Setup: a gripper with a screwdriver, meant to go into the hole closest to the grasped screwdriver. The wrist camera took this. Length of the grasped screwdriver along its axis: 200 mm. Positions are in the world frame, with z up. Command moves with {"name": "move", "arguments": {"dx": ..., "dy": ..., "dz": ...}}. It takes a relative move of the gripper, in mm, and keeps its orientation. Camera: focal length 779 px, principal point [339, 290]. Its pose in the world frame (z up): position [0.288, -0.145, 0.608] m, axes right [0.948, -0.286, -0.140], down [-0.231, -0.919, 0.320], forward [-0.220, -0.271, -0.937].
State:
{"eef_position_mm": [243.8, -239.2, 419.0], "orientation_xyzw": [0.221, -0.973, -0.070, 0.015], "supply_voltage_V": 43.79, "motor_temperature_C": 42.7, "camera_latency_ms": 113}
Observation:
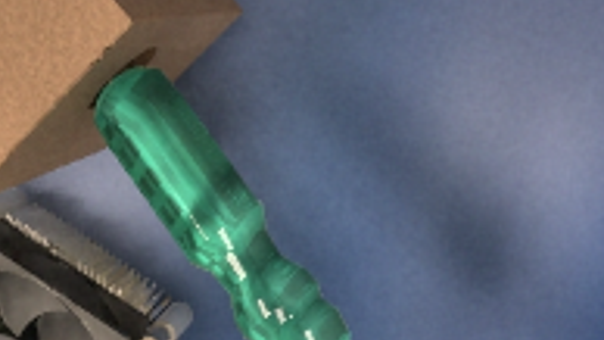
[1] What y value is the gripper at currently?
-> -239.2 mm
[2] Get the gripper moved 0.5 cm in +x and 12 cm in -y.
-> {"name": "move", "arguments": {"dx": 5.0, "dy": -120.0, "dz": 0.0}}
